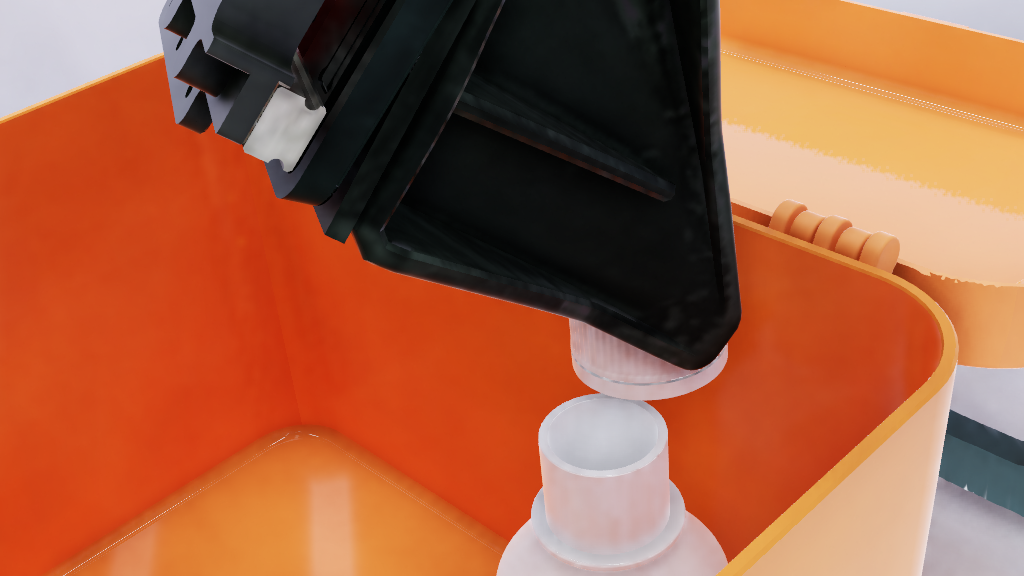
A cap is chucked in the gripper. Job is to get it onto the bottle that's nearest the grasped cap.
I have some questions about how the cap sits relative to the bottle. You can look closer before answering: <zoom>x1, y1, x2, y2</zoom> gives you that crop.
<zoom>450, 170, 840, 560</zoom>
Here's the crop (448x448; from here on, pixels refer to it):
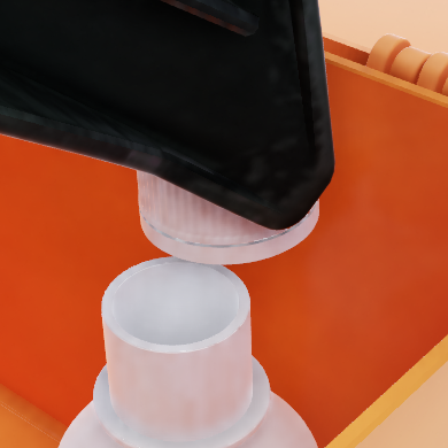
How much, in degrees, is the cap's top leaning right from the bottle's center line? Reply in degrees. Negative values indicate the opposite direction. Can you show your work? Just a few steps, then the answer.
Leading end at (229,213)
10 mm back along its center line: (225,159)
If it were straight, that would be at (227,161)
The difference has a component of 2.0 px left
At about 6.51 px/mm, that's 2.0 / 6.51 = 0.3 mm
Its top leans asin(0.3 / 10) = 2° that way, so its leading end points right
Answer: -2
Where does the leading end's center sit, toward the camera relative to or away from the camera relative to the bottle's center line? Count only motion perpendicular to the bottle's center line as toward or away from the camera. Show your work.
Leading end at (229,213), bottle at (175,302)
Gap along the axis ≈ 6.8 mm
Pushed straight on, it lands at (230,247)
Its miss has a component of 52.1 px away from the camera
Scale that way ≈ 4.03 px/mm
Offset = 52.1 / 4.03 = 12.9 mm
Answer: away
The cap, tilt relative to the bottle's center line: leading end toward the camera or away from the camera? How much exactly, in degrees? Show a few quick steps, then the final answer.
Leading end at (229,213)
10 mm back along its center line: (225,159)
If it were straight, that would be at (227,161)
The difference has a component of 2.1 px away from the camera
At about 3.71 px/mm, that's 2.1 / 3.71 = 0.6 mm
Its top leans asin(0.6 / 10) = 3° that way, so its leading end points toward the camera
Answer: 3° toward
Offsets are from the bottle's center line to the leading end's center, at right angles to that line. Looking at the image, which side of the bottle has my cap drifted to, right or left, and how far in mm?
Right, 9.1 mm
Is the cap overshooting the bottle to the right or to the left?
right
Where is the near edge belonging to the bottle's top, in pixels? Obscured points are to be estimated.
(176,352)
